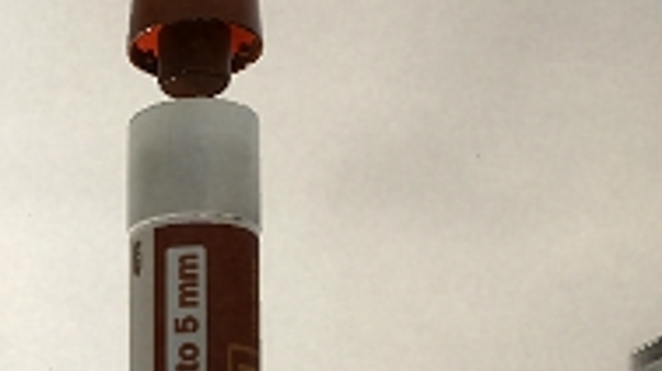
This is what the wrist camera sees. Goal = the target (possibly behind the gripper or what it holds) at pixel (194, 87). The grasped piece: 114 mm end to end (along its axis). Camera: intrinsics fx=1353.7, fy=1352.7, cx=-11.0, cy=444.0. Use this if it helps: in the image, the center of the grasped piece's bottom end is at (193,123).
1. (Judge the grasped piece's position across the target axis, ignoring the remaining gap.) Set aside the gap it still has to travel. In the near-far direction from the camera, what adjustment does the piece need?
Move it farther from the camera.

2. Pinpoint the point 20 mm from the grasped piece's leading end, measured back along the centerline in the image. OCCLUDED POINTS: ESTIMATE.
(193,265)

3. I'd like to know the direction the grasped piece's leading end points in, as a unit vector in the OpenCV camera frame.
[0.02, -0.99, 0.17]

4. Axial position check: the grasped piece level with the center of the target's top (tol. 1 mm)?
no

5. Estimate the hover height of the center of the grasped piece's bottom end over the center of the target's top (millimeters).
6.8

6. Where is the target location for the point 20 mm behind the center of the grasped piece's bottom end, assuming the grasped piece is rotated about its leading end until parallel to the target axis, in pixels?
(192,264)

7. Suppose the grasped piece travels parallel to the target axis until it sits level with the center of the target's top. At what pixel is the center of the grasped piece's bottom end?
(193,77)
